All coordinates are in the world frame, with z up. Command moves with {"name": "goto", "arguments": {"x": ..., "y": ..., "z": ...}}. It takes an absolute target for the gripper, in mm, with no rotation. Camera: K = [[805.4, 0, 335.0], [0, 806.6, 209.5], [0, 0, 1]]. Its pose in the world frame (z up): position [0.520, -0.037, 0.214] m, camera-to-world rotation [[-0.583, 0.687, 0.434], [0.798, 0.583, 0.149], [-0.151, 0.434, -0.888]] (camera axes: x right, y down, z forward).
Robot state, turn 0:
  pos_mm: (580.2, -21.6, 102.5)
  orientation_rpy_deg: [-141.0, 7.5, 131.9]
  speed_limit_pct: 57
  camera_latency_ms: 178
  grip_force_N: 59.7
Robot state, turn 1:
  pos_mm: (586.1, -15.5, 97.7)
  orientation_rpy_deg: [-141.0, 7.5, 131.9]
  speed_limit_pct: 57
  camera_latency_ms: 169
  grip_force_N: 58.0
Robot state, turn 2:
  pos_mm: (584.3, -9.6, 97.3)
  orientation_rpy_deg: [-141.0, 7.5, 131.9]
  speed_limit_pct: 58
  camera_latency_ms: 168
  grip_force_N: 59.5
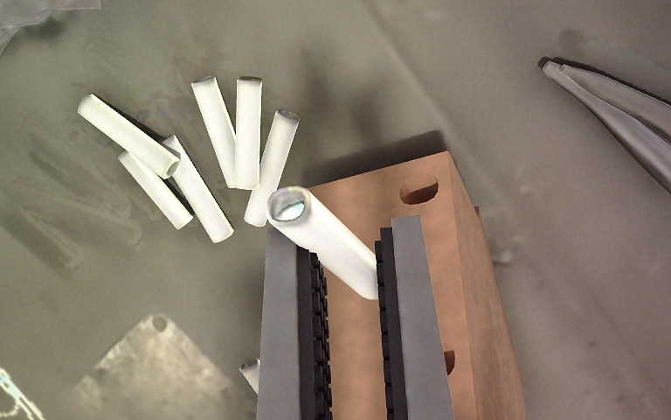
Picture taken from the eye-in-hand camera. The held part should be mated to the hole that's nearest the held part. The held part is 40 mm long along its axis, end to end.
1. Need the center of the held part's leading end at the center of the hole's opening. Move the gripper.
{"name": "goto", "arguments": {"x": 603.6, "y": 18.1, "z": 76.4}}
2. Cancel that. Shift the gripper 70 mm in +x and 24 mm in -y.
{"name": "goto", "arguments": {"x": 654.3, "y": -33.6, "z": 97.3}}
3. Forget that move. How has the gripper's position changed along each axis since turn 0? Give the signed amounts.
(4.1, 12.0, -5.2)
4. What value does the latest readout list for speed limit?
58%
